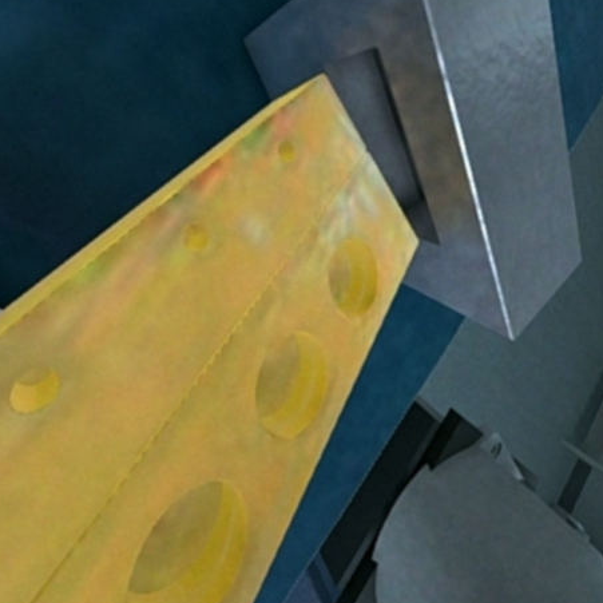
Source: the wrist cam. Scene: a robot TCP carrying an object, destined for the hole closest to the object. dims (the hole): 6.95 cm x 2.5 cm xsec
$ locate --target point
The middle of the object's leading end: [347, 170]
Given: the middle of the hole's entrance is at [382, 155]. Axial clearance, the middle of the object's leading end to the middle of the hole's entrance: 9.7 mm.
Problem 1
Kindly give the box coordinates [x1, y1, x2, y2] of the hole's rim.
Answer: [323, 45, 441, 246]

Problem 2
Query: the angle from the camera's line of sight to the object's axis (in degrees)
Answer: 46°

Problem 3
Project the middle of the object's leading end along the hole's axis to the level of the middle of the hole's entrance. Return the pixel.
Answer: [366, 157]

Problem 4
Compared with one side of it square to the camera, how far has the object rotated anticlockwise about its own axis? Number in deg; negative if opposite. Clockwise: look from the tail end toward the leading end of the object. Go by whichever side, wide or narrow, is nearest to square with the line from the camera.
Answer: -32

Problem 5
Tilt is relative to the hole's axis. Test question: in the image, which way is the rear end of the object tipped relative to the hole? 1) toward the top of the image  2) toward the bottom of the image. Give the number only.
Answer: 2

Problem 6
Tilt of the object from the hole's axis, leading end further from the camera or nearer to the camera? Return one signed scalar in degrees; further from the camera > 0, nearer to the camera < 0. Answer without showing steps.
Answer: +15

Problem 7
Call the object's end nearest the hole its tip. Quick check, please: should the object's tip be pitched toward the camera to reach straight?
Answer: Yes

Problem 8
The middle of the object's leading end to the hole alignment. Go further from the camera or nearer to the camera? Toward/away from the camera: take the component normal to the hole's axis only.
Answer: nearer

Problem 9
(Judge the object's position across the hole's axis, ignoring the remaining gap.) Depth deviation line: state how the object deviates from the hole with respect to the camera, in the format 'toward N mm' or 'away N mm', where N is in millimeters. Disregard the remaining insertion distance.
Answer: away 7.5 mm

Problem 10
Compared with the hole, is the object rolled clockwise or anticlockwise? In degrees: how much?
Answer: anticlockwise, 6°

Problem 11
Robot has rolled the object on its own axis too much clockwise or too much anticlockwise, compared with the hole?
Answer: anticlockwise

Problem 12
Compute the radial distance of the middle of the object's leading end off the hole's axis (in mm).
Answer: 8.0 mm
